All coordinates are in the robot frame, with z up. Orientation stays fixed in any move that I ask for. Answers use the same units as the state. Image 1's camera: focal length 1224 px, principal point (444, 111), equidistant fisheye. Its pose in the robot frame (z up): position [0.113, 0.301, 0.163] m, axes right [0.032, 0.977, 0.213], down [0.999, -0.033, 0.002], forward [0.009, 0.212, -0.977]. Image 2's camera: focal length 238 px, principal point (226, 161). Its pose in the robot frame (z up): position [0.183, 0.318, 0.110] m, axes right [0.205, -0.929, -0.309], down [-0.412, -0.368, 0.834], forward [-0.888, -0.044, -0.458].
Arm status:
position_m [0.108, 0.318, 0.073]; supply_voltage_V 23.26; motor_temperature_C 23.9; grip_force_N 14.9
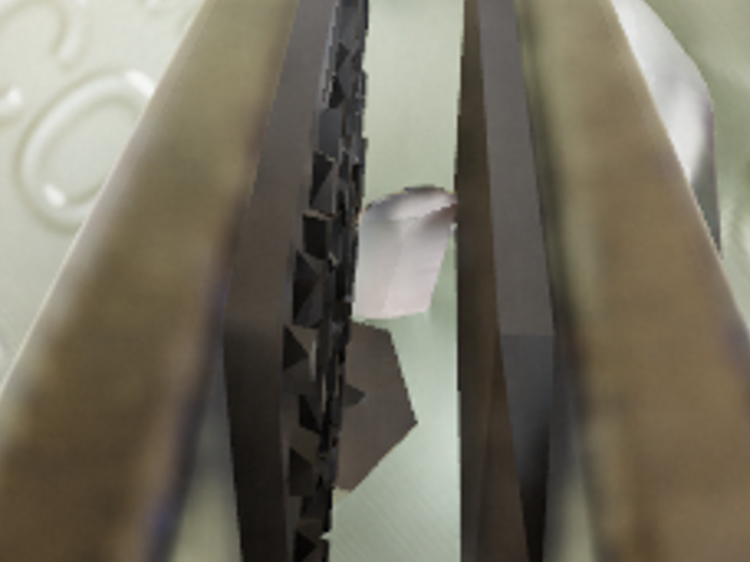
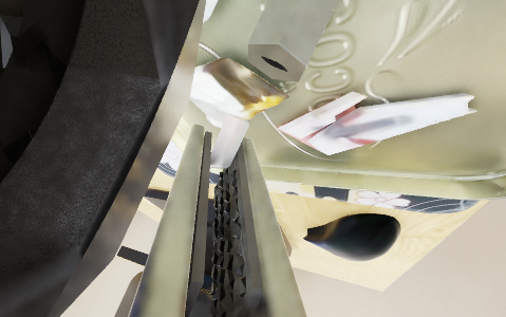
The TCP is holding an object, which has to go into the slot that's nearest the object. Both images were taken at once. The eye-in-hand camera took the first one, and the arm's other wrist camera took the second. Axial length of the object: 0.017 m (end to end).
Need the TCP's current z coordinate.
0.073 m
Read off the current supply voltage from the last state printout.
23.26 V
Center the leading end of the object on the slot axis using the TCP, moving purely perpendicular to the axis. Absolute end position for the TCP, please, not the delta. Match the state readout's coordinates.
[0.111, 0.316, 0.075]
